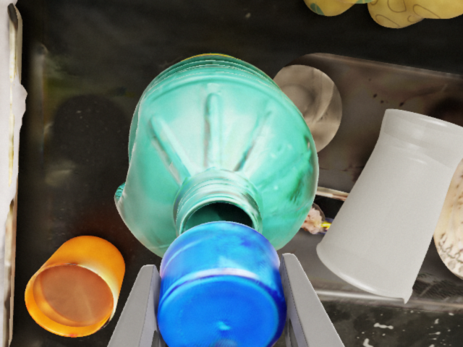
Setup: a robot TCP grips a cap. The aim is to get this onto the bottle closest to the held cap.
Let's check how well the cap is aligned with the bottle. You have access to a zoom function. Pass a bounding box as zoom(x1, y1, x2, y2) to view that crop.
zoom(120, 140, 320, 340)
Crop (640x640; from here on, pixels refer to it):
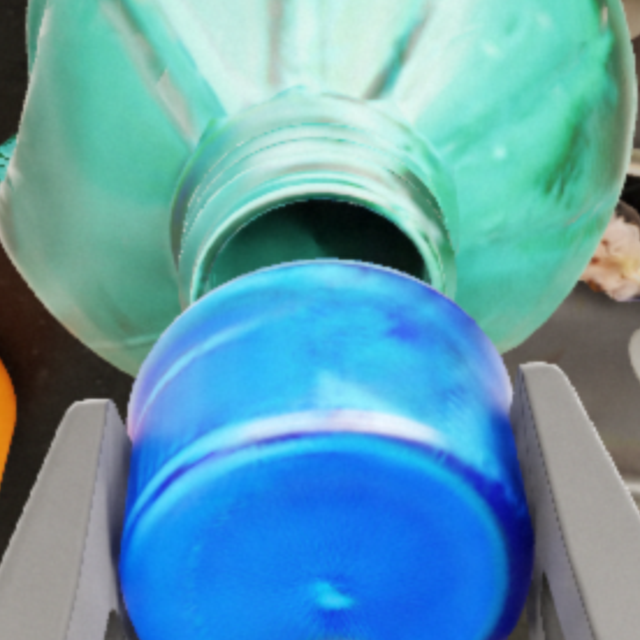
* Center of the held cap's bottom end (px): (322, 416)
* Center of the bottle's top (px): (319, 307)
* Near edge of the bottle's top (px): (312, 187)
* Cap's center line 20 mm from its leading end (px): (330, 588)
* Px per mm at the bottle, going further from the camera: 8.5
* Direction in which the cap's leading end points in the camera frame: [-0.06, -0.42, 0.91]
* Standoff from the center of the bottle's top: 17 mm
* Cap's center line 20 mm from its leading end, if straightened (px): (330, 567)
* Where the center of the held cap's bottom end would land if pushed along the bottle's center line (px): (316, 323)

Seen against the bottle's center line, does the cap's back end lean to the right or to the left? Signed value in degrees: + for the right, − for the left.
-0.3

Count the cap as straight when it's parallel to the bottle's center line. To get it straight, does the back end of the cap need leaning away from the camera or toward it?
Toward the camera

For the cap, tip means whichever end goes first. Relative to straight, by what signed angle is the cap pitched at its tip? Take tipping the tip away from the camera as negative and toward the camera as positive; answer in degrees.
+5.8°

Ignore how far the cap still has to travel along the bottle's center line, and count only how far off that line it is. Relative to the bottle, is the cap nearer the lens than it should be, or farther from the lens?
Farther

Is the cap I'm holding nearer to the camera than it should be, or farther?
It's farther than it should be.
